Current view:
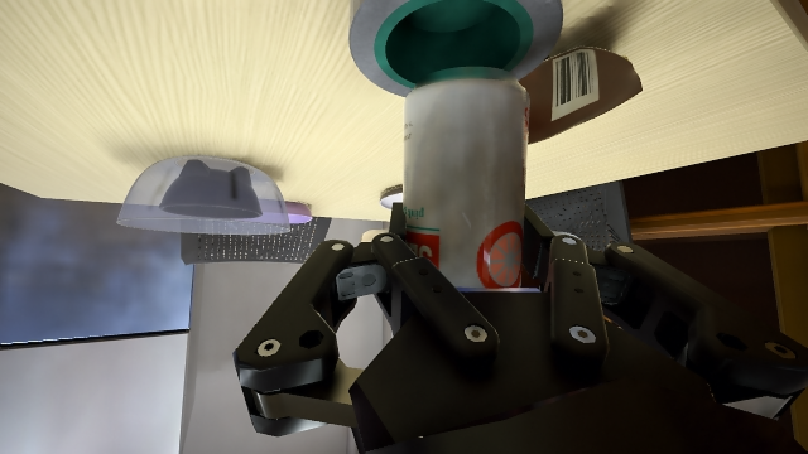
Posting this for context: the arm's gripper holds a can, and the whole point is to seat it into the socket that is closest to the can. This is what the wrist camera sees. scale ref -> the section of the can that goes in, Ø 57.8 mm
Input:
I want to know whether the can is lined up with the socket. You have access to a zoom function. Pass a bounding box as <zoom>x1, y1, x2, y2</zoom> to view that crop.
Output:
<zoom>330, 0, 760, 430</zoom>
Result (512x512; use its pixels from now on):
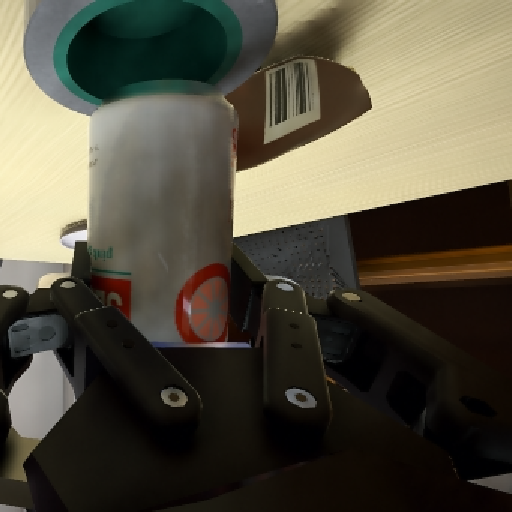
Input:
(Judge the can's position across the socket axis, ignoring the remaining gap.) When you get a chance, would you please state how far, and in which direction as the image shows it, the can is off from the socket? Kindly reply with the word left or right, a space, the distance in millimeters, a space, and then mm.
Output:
right 6.1 mm
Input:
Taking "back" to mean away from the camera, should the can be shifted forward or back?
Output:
forward
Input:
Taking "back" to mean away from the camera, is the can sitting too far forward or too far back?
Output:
too far back
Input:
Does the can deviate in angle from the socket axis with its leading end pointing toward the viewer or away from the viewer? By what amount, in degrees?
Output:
12° toward
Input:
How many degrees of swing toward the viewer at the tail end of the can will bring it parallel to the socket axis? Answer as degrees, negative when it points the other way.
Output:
12
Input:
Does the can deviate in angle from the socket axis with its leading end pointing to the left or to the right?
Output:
Right
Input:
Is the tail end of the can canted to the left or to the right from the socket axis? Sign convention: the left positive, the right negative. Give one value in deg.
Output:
3
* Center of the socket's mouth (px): (144, 62)
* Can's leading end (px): (161, 100)
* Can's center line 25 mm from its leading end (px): (159, 165)
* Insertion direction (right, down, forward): [0.00, -0.99, 0.11]
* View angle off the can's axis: 72°
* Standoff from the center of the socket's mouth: 13.7 mm
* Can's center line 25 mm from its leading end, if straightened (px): (162, 161)
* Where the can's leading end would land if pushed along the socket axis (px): (160, 68)
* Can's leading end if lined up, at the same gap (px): (145, 95)
